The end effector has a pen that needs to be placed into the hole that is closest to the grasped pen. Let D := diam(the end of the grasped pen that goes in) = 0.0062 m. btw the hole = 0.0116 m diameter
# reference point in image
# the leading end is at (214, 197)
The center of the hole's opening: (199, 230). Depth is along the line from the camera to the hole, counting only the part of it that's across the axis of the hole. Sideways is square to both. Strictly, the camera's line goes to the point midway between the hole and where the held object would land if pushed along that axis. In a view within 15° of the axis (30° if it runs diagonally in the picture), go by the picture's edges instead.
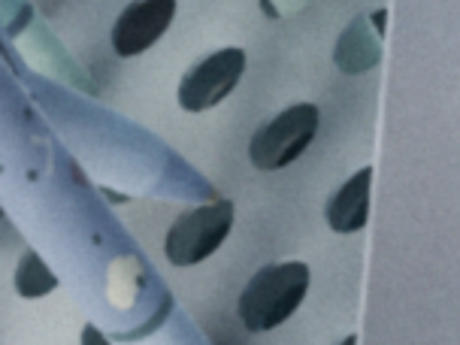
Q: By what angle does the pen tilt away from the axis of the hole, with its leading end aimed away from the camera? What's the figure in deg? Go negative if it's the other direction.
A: 7
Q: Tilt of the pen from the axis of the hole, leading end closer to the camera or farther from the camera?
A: Farther
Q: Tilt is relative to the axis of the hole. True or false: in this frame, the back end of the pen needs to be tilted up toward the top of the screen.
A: True
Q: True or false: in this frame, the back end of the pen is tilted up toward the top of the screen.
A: False
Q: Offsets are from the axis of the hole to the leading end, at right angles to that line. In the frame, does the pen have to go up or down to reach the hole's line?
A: It has to go down in the frame.
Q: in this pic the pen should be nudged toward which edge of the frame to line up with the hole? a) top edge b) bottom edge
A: b
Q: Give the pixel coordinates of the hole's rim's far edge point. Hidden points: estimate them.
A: (181, 213)
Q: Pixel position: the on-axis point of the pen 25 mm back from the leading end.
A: (80, 134)
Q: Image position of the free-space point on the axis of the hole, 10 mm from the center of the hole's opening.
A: (153, 188)
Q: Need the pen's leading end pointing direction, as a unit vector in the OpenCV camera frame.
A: [0.70, 0.34, 0.63]
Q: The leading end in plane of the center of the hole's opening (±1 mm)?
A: Yes
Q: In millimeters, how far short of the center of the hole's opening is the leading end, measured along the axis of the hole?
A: 0.8 mm
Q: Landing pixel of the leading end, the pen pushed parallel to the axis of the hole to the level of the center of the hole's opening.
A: (217, 200)
